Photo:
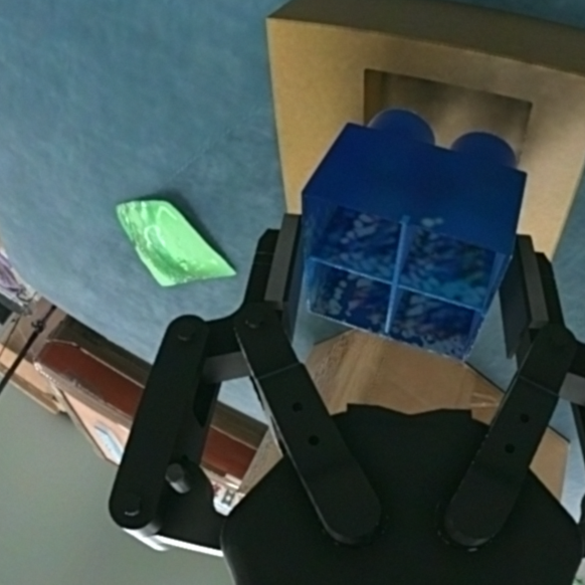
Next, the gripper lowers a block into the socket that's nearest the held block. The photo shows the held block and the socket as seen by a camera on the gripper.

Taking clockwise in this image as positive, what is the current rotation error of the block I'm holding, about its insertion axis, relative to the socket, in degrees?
+4°

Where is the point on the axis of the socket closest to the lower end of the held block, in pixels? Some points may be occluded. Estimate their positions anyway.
(431, 171)

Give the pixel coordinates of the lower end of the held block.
(436, 176)

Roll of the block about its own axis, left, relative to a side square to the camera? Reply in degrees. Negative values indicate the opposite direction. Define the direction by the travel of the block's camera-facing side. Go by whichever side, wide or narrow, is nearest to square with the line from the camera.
7

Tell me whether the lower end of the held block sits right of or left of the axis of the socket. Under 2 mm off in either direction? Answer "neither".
Right

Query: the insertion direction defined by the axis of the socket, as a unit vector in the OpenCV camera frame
[0.27, -0.69, 0.67]

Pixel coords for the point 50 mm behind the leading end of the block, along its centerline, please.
(400, 268)

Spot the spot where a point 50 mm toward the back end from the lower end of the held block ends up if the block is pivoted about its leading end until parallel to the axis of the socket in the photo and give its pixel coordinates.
(400, 265)

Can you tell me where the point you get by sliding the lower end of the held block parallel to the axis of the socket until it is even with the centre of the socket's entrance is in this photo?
(444, 158)

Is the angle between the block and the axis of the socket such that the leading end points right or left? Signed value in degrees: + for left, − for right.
1

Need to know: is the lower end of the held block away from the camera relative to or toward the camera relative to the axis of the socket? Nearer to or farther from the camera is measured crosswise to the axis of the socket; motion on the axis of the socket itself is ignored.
Away

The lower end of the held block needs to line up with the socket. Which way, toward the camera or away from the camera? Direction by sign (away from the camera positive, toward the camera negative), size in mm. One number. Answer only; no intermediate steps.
-1.6

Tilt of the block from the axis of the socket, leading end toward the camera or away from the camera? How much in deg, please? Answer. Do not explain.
Toward, 1°
